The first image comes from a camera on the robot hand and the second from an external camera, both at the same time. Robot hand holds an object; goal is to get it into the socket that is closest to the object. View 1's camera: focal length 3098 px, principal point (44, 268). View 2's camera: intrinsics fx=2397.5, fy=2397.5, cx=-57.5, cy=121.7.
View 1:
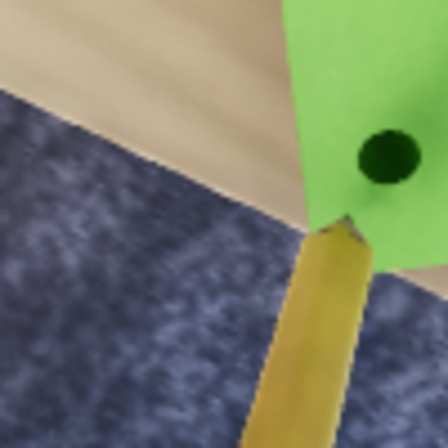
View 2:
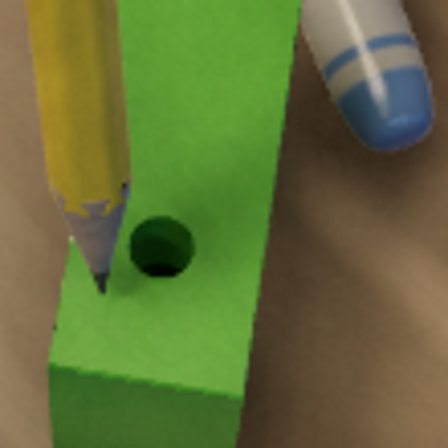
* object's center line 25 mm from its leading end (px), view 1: (328, 290)
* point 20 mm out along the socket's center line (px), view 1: (406, 265)
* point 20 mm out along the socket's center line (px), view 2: (166, 163)

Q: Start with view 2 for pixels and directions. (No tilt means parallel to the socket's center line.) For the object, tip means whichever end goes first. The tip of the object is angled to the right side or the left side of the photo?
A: It is angled to the right side.

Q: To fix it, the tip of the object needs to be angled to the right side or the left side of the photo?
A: It needs to be angled to the left side.
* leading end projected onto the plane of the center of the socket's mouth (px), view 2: (102, 295)
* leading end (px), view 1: (347, 217)
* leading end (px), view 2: (102, 292)
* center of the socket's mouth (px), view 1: (389, 157)
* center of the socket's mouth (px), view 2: (161, 247)

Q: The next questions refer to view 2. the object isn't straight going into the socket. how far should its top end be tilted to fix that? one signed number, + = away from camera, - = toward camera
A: -17°
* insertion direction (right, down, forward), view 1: [0.01, -0.53, 0.85]
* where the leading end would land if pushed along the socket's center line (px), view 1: (347, 212)

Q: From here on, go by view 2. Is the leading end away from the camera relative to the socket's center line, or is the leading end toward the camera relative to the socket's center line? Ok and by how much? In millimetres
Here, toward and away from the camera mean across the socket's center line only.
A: toward, 5.1 mm
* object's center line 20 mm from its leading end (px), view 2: (87, 152)

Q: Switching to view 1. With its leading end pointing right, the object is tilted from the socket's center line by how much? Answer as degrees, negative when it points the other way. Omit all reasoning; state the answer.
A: 6

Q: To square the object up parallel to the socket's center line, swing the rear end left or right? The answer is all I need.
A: right
